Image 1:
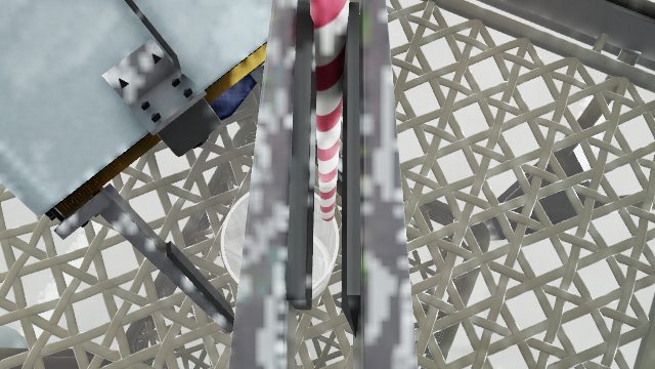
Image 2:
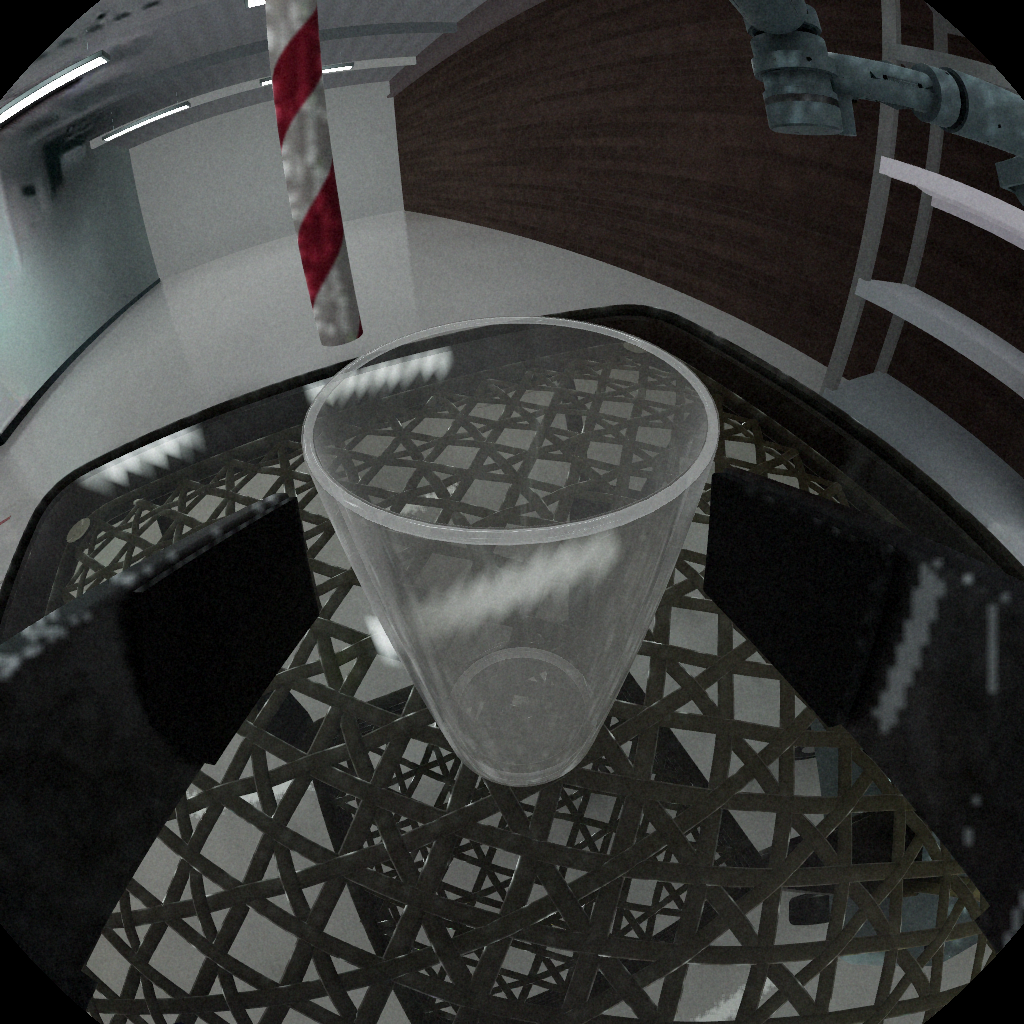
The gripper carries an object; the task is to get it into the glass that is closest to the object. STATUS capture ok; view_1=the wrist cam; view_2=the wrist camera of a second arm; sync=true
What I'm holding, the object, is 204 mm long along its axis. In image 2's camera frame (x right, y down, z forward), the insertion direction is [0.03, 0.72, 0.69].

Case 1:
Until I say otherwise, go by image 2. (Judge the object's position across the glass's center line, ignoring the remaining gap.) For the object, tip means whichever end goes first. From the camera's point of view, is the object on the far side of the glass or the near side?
The far side
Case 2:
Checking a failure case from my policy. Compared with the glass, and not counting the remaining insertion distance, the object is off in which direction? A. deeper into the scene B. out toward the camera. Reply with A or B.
A
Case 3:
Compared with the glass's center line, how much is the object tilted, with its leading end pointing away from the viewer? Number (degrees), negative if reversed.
0
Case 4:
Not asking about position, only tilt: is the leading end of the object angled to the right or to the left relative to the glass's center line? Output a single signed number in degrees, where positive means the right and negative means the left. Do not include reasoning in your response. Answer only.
1
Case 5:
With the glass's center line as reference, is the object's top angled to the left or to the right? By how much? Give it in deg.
1 degree left
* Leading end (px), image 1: (327, 214)
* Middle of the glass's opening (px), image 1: (279, 239)
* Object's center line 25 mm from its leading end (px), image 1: (327, 201)
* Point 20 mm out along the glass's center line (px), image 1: (275, 231)
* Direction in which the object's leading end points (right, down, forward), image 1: [0.00, 0.28, 0.96]
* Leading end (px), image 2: (342, 337)
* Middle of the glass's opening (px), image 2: (508, 383)
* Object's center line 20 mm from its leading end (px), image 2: (315, 209)
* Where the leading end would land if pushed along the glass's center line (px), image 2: (350, 374)
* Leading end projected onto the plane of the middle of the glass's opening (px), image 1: (327, 217)
